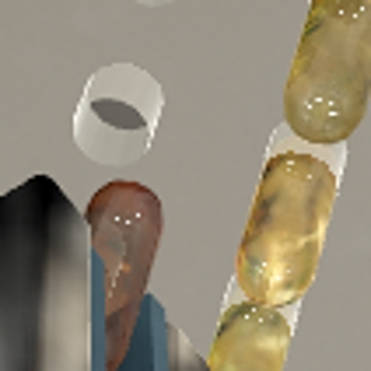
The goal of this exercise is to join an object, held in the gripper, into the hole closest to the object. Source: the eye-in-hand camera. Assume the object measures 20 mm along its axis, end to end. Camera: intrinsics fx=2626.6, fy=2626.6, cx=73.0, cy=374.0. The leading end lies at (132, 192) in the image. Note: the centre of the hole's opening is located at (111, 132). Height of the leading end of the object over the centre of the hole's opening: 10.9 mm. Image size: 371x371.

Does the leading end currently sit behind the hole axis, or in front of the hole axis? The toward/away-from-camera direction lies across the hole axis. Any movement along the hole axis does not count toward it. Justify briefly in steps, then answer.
Leading end at (132, 192), hole at (111, 132)
Gap along the axis ≈ 10.9 mm
Pushed straight in, it lands at (160, 116)
Its miss has a component of 32.2 px toward the viewer
Scale that way ≈ 10.48 px/mm
Offset = 32.2 / 10.48 = 3.1 mm
So: in front
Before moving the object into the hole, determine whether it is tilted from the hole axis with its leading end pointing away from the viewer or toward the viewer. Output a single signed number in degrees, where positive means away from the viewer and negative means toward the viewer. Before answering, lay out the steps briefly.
Leading end at (132, 192)
10 mm back along its center line: (104, 283)
If it were straight, that would be at (105, 267)
The difference has a component of 16.3 px away from the viewer
At about 10.87 px/mm, that's 16.3 / 10.87 = 1.5 mm
Its back end leans asin(1.5 / 10) = 9° that way, so its leading end points toward the viewer
So: -9
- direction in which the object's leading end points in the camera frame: [0.22, -0.72, 0.66]
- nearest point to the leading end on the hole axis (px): (81, 208)
